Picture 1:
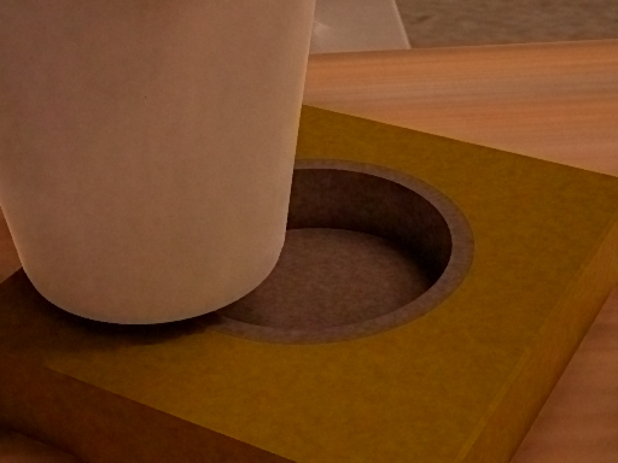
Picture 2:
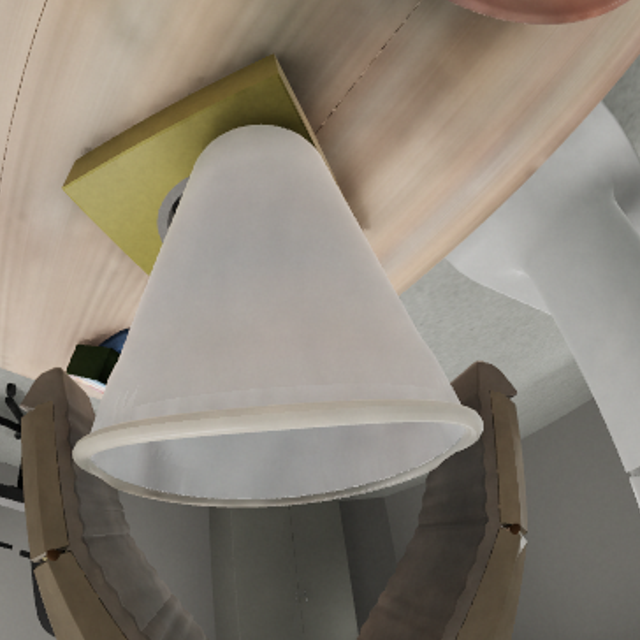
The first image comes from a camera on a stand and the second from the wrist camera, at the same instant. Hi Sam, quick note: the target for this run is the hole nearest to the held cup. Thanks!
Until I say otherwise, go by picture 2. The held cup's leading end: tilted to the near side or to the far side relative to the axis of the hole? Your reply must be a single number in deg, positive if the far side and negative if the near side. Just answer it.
0
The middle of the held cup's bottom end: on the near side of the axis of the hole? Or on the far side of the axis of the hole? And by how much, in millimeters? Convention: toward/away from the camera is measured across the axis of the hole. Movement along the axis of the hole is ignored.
near side, 34.7 mm
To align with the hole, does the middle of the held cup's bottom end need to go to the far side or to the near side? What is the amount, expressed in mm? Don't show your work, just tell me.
far side, 34.7 mm
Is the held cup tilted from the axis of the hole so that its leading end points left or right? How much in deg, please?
right, 1°
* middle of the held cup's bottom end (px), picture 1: (155, 246)
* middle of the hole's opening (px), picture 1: (308, 240)
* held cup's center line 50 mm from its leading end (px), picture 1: (134, 53)
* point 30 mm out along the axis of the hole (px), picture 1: (303, 133)
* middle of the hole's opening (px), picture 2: (234, 229)
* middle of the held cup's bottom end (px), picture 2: (259, 181)
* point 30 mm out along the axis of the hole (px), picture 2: (235, 273)
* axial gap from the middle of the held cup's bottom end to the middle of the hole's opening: 5.6 mm
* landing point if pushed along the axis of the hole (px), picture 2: (258, 174)
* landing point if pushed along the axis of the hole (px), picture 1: (157, 265)
